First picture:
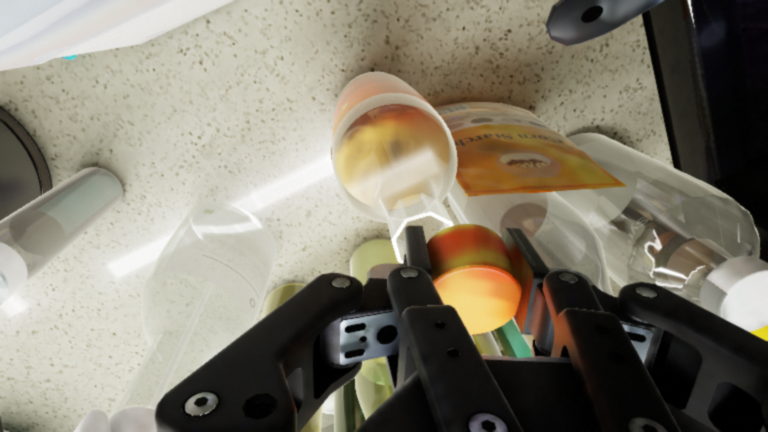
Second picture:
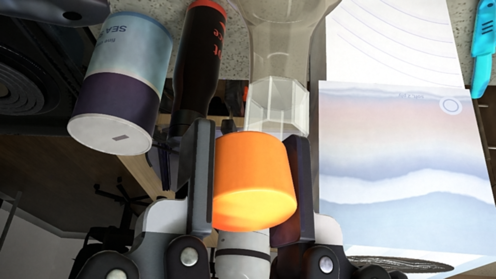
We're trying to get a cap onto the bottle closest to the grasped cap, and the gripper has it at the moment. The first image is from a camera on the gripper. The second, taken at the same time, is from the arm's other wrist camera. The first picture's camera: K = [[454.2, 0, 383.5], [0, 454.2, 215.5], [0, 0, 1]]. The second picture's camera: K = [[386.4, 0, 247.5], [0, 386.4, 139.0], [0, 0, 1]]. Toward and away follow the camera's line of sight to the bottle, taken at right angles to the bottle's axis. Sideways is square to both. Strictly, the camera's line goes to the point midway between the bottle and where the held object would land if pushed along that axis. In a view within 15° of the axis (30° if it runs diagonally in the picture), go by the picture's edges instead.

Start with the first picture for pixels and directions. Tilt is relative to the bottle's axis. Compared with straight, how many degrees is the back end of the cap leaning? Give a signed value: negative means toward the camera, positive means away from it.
+8°

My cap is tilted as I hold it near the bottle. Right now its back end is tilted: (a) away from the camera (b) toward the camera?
a

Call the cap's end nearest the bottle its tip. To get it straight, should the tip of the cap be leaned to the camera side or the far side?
Lean it 8° to the far side.

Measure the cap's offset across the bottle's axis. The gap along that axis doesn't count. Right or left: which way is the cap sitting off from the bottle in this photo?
right

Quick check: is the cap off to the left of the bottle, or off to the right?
It's off to the right.

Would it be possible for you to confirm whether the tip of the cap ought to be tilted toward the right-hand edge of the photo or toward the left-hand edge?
It ought to be tilted toward the left-hand edge.

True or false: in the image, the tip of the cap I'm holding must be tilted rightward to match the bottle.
False

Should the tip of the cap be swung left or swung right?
It should be swung left.

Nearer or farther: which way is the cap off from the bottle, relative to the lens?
Farther

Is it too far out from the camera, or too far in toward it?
Too far out from the camera, 5.4 mm.

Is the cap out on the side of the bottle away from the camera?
Yes
